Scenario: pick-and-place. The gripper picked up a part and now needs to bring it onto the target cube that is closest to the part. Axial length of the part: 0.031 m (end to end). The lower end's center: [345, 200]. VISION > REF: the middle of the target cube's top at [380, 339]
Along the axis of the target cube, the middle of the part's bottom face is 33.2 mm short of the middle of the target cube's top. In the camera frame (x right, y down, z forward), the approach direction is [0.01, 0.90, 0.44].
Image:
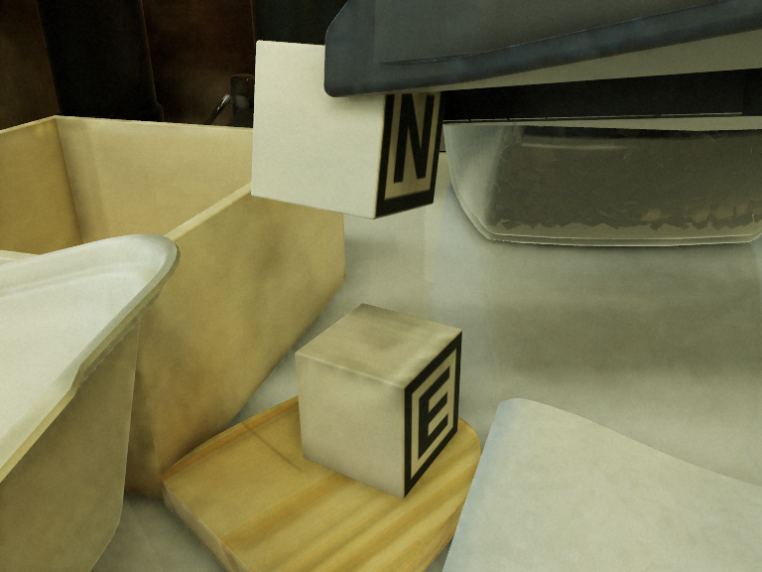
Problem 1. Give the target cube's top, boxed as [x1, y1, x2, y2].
[293, 300, 463, 388]

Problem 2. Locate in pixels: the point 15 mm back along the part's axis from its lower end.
[351, 130]

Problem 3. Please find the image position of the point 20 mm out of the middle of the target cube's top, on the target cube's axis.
[380, 261]

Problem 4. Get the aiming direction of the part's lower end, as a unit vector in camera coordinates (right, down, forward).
[-0.10, 0.95, 0.29]

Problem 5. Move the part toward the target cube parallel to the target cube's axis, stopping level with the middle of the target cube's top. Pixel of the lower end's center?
[349, 333]

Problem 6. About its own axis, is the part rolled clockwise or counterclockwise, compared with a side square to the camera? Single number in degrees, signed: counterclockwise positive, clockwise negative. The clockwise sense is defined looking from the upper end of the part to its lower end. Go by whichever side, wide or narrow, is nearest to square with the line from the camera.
-30

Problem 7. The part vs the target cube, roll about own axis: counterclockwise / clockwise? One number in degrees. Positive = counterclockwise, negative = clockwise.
3

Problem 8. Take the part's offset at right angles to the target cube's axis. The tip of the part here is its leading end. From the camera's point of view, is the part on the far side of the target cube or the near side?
The far side

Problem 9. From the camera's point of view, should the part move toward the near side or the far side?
Toward the near side.

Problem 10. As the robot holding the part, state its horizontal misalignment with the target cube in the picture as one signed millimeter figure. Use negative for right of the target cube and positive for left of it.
+7 mm

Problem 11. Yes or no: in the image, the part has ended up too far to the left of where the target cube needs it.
Yes

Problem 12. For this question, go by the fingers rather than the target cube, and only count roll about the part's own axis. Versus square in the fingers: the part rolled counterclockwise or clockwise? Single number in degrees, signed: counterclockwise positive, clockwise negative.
-1

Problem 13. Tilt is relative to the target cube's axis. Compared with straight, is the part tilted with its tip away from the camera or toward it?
It's tilted with its tip toward the camera.

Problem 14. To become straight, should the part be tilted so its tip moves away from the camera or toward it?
It should be tilted so its tip moves away from the camera.

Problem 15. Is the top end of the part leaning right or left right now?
Right

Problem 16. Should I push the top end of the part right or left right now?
Left
